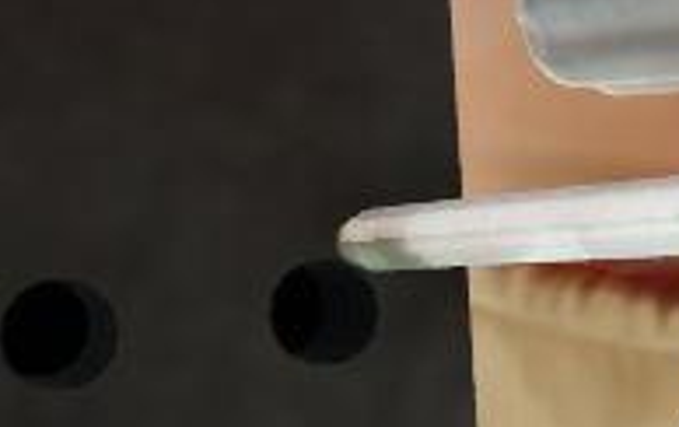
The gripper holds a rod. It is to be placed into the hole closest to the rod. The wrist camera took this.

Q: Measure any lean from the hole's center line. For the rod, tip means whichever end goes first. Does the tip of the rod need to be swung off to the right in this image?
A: Yes.
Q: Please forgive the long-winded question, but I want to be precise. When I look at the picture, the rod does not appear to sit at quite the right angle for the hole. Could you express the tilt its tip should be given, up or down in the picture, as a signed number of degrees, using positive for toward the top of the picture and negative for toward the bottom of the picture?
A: +2°
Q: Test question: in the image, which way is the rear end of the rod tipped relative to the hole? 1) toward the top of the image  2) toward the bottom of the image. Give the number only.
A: 1
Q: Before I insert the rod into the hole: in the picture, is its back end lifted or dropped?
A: Lifted
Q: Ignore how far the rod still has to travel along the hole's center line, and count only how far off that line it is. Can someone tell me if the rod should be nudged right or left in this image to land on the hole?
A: It should be nudged left.
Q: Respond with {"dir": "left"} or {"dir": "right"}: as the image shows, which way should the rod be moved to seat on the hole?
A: {"dir": "left"}
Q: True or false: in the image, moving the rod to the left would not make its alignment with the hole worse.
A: True
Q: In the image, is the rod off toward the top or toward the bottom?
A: Top
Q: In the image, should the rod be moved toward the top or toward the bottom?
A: Bottom
